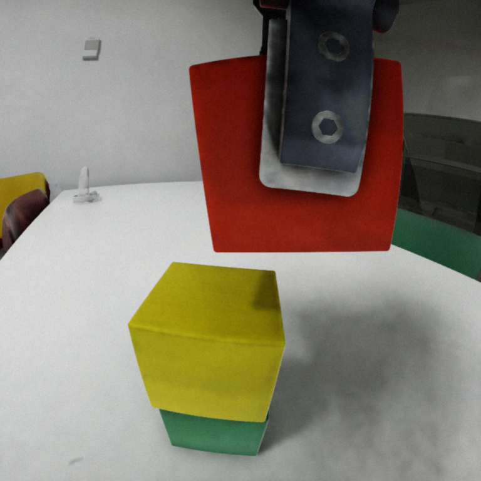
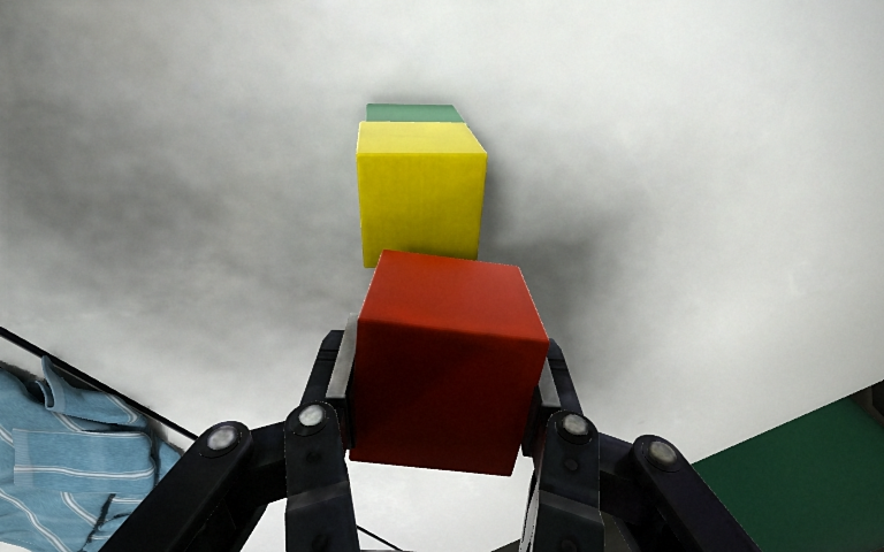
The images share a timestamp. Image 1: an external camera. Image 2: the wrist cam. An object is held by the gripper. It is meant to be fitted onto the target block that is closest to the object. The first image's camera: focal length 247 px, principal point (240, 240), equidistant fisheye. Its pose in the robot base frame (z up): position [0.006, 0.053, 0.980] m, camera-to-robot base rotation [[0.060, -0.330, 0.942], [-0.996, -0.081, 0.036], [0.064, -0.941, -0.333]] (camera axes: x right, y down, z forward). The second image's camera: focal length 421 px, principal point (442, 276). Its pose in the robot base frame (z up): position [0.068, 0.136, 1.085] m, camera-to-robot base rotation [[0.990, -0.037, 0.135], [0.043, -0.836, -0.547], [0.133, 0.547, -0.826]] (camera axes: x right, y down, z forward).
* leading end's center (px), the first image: (299, 218)
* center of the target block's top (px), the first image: (214, 293)
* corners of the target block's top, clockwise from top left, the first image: (171, 260), (276, 269), (287, 343), (125, 323)
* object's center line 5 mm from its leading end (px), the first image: (299, 204)
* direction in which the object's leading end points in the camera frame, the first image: [0.09, 0.89, 0.45]
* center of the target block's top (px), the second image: (422, 215)
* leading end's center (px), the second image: (442, 316)
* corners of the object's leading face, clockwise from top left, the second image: (382, 248), (519, 265), (493, 375), (372, 361)
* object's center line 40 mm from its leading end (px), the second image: (442, 385)
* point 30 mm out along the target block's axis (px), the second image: (430, 252)
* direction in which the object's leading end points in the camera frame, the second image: [0.00, -0.42, 0.91]
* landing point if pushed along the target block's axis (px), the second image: (433, 273)
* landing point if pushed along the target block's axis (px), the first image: (287, 292)
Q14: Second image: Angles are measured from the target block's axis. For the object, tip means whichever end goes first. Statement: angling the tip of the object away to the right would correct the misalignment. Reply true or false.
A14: false
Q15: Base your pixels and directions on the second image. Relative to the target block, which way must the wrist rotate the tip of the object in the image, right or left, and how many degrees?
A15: Left, 6.0 degrees
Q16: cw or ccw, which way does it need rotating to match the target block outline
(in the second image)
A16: ccw
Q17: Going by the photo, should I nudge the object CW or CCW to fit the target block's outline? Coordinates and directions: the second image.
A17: Nudge it 5.9° CCW.
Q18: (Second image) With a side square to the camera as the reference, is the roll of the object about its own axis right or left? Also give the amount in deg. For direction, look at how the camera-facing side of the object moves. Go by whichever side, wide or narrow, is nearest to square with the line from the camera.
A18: right, 7.8°
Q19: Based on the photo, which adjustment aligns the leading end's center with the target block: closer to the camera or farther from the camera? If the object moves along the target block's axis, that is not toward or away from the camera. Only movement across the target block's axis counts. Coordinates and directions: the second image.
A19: closer
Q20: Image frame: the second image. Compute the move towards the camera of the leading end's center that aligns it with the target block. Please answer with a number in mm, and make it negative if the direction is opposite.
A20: 28.6
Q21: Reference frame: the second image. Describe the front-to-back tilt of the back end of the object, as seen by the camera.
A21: Leaning toward the camera
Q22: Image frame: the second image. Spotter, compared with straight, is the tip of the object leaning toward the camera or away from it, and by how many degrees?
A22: Away from the camera, 10.1°
